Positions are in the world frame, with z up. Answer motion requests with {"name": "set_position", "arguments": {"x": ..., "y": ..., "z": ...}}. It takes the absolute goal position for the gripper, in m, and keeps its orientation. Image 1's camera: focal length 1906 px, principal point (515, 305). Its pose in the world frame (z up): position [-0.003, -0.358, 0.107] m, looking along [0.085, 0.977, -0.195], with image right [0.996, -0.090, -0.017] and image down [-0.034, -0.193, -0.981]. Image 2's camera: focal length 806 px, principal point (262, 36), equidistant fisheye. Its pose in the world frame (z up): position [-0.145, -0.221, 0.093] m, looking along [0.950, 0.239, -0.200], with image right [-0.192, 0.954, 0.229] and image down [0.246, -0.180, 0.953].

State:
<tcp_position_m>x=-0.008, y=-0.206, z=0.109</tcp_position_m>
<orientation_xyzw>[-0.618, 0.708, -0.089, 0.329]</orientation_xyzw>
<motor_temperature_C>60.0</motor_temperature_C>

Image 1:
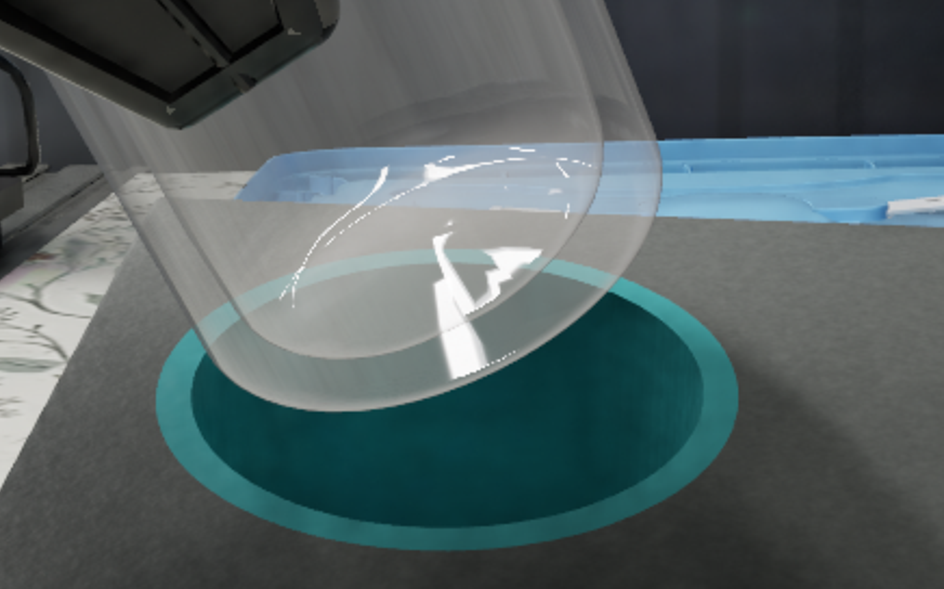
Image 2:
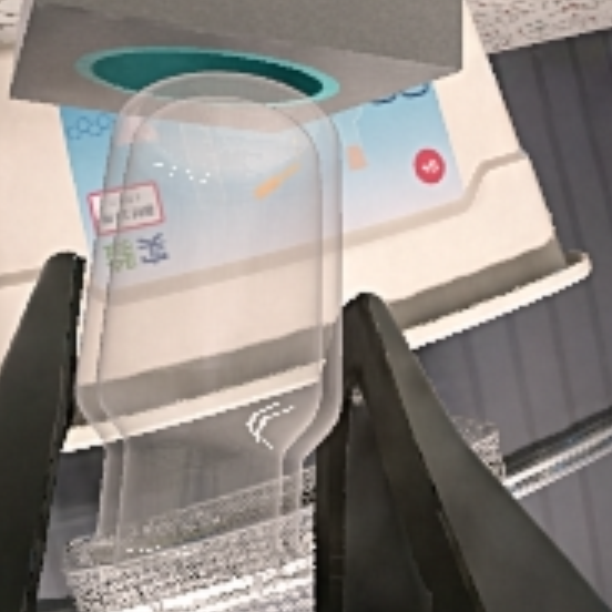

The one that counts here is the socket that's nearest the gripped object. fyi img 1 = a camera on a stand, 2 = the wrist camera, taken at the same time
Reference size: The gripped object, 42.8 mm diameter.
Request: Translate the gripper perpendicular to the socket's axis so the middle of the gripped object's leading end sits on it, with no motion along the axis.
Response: {"name": "set_position", "arguments": {"x": -0.008, "y": -0.210, "z": 0.108}}
